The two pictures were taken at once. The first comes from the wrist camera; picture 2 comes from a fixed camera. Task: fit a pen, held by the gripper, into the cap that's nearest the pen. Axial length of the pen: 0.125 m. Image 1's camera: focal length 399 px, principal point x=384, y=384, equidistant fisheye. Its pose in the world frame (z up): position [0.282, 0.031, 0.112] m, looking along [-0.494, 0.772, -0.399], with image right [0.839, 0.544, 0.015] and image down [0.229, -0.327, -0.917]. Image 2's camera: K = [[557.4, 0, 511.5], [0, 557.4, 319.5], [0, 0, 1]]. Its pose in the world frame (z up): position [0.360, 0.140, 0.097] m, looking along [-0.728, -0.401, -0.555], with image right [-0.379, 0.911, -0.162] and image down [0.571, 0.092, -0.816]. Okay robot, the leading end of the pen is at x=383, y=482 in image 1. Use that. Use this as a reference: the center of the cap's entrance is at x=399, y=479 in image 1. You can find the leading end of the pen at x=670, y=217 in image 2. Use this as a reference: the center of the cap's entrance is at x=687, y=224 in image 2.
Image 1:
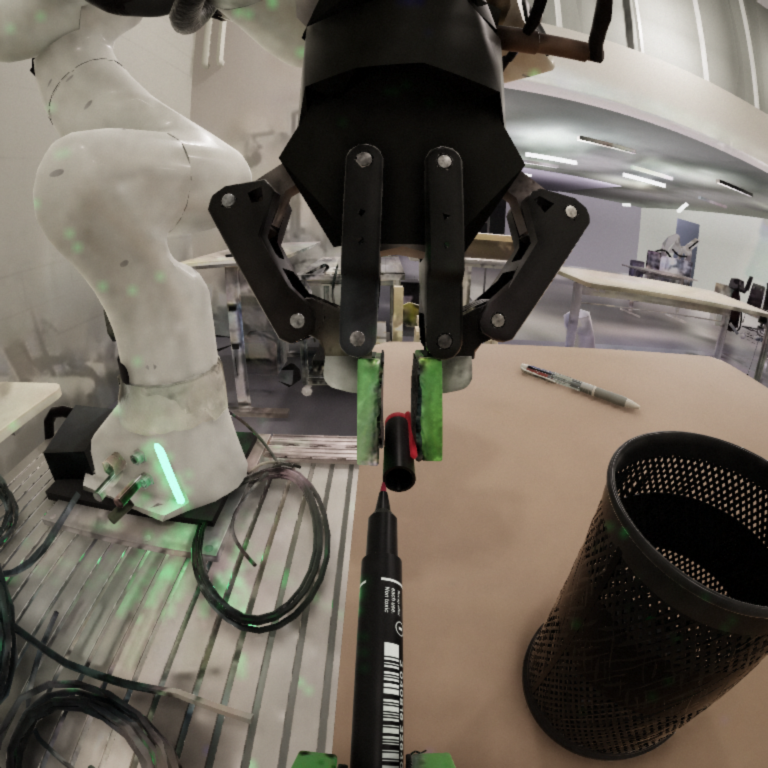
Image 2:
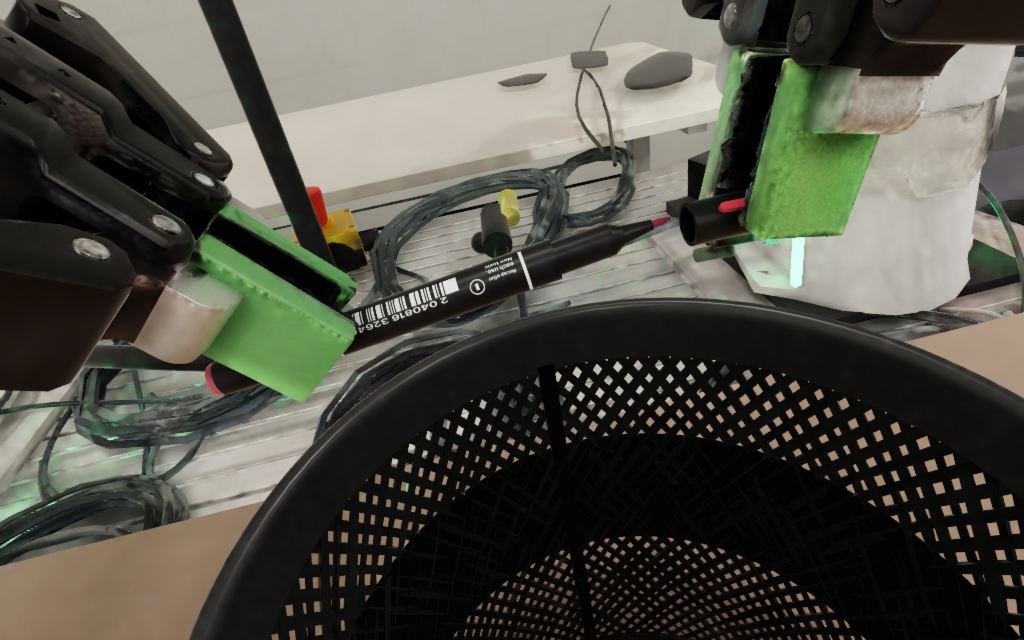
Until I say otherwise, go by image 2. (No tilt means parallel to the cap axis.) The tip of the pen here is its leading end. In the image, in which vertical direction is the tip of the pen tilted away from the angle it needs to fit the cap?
Up
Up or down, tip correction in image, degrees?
Down 6.4°
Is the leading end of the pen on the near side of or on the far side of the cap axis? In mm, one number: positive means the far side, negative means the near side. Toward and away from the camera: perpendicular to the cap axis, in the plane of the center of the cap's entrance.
+4.3
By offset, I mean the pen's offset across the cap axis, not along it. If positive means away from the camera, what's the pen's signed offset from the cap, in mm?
+4.3 mm
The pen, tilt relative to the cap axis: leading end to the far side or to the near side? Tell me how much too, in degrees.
Near side, 3.2 deg
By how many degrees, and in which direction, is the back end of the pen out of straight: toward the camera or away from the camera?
3.2°, away from the camera
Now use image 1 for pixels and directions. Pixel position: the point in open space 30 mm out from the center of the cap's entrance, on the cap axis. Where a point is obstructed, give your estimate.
x=400, y=546
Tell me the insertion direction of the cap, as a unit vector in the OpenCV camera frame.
[0.02, -0.41, 0.91]
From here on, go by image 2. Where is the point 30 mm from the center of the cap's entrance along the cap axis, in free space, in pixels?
x=569, y=252
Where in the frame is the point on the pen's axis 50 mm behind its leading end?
x=484, y=284
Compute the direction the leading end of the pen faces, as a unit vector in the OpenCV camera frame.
[0.94, -0.33, -0.03]
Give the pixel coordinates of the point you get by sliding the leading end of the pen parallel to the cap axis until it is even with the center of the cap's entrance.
x=679, y=215
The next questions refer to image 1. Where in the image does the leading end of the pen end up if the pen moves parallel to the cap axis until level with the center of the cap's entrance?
x=383, y=478
